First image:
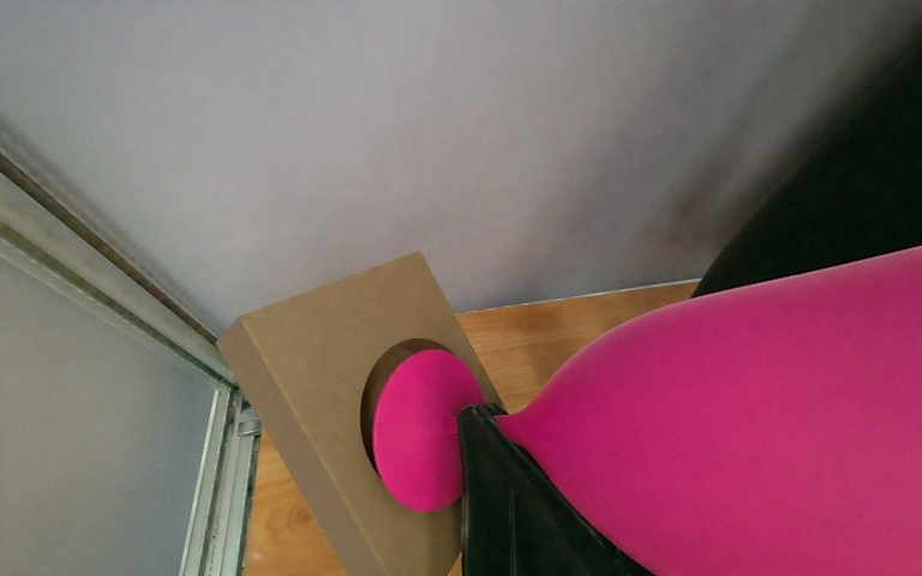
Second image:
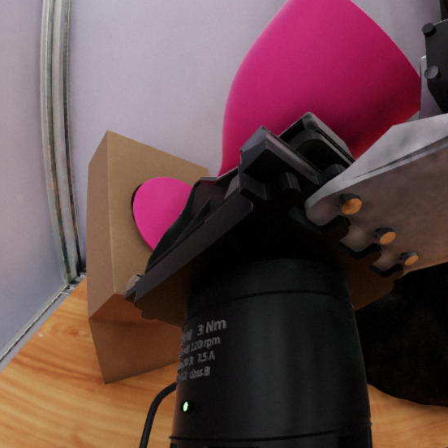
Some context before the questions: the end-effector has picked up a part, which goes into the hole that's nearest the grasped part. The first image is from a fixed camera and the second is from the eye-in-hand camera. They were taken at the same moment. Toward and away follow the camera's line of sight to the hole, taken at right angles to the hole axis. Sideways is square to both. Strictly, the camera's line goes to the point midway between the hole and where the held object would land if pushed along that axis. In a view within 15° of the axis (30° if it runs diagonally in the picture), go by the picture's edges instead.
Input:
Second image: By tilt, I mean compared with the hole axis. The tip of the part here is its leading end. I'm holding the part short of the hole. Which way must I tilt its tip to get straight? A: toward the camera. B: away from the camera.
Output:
A

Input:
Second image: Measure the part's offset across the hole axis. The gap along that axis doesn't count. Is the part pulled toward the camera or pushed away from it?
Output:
pulled

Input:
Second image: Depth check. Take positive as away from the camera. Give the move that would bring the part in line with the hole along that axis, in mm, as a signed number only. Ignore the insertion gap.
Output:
+6.8

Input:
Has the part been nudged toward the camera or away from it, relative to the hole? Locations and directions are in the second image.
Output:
Toward it
